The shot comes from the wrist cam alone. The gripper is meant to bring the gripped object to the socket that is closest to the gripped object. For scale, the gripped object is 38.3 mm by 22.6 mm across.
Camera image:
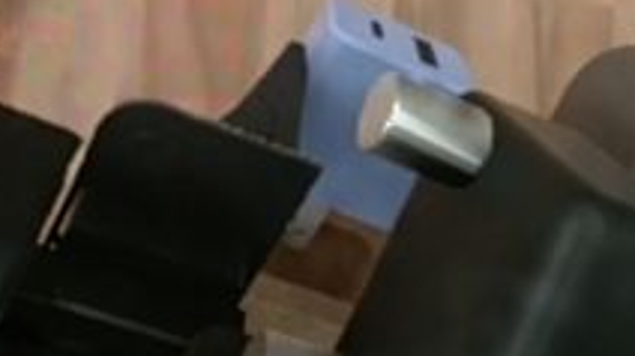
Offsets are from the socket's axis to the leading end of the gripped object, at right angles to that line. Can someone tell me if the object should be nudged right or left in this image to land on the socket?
It should be nudged right.
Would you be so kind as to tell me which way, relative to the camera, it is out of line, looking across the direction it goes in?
Away from the camera
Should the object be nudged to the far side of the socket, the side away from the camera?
No
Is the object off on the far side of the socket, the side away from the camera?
Yes
